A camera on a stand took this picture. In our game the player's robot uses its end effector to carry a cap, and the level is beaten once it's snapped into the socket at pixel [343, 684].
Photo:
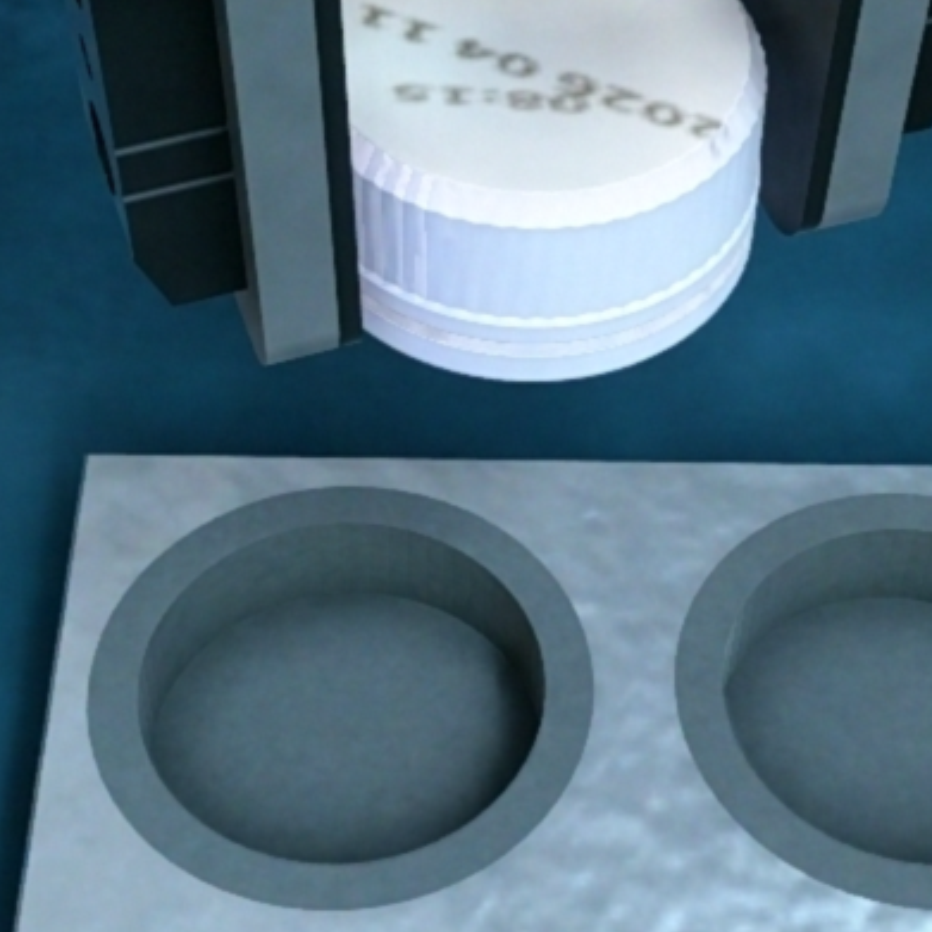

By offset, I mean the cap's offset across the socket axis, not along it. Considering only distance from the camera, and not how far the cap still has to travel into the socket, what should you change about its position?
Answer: Move it closer to the camera
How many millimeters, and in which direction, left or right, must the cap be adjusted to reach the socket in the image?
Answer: 14.7 mm, left
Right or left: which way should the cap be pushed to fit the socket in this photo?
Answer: It should be pushed to the left.
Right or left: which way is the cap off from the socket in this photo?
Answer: It's off to the right.
